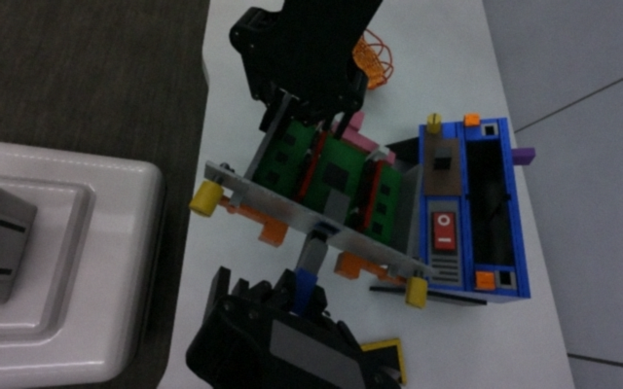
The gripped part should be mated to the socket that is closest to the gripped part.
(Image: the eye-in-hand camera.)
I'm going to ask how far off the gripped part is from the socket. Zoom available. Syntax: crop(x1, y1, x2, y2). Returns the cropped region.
crop(270, 200, 370, 300)
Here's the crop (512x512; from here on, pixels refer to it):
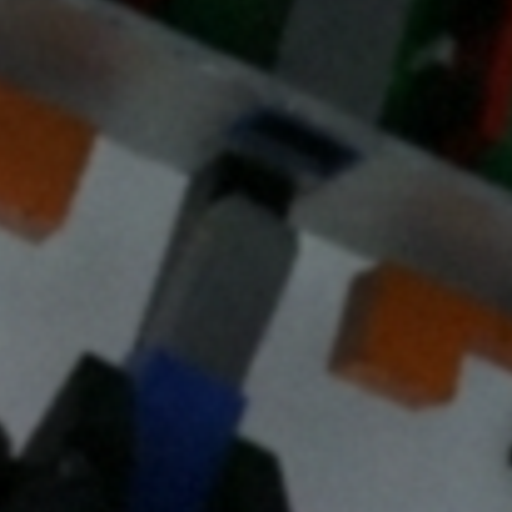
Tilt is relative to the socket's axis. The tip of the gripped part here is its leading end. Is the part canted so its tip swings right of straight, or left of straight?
Right
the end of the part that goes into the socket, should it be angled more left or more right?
left
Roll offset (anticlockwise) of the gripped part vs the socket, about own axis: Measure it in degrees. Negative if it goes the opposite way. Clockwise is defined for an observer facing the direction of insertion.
-2
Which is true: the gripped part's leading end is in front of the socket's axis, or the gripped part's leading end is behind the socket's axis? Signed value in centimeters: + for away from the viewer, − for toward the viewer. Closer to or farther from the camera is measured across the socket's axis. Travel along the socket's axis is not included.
-0.2
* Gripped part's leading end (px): [258, 214]
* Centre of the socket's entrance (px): [295, 144]
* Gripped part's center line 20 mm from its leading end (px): [197, 352]
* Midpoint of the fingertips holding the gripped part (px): [146, 459]
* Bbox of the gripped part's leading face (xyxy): [213, 189, 304, 238]
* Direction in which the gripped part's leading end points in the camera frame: [0.41, -0.80, 0.43]
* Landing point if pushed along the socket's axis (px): [283, 134]
